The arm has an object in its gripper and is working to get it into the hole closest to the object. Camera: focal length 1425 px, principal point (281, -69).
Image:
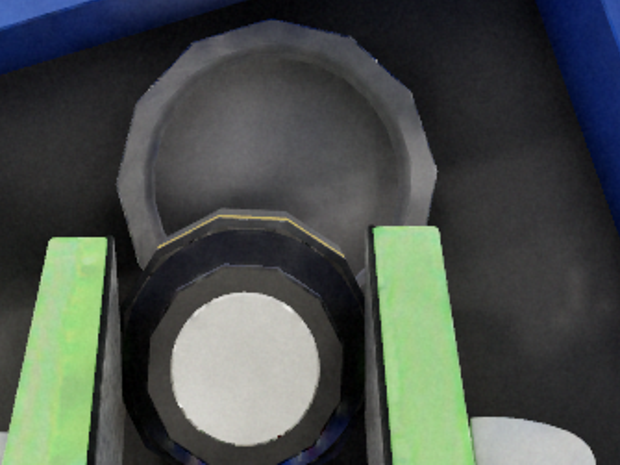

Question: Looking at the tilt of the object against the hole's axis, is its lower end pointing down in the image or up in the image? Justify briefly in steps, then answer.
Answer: Lower end at (247, 329)
20 mm back along its center line: (245, 360)
If it were straight, that would be at (248, 339)
The difference has a component of 20.8 px down in the image
At about 10.02 px/mm, that's 20.8 / 10.02 = 2.1 mm
Its tail end leans asin(2.1 / 20) = 6° that way, so its lower end points up in the image
Answer: Up

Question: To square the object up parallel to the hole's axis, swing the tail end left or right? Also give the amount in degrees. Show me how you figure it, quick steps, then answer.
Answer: Lower end at (247, 329)
20 mm back along its center line: (245, 360)
If it were straight, that would be at (248, 339)
The difference has a component of 2.5 px left
At about 9.62 px/mm, that's 2.5 / 9.62 = 0.3 mm
Its tail end leans asin(0.3 / 20) = 1° that way, so its lower end points right
Answer: 1° right

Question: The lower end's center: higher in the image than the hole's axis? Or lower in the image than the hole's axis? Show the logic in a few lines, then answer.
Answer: Lower end at (247, 329), hole at (277, 177)
Gap along the axis ≈ 2.2 mm
Pushed straight in, it lands at (247, 329)
Its miss has a component of 151.4 px down in the image
Scale that way ≈ 8.5 px/mm
Offset = 151.4 / 8.5 = 17.8 mm
Answer: Lower

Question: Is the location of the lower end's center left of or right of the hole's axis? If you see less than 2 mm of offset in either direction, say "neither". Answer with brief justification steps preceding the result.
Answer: Lower end at (247, 329), hole at (277, 177)
Gap along the axis ≈ 2.2 mm
Pushed straight in, it lands at (247, 329)
Its miss has a component of 29.3 px left
Scale that way ≈ 8.29 px/mm
Offset = 29.3 / 8.29 = 3.5 mm
Answer: Left

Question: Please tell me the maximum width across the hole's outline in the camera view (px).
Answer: 263

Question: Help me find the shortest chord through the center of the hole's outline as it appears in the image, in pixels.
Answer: 256

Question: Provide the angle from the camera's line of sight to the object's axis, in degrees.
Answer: 9
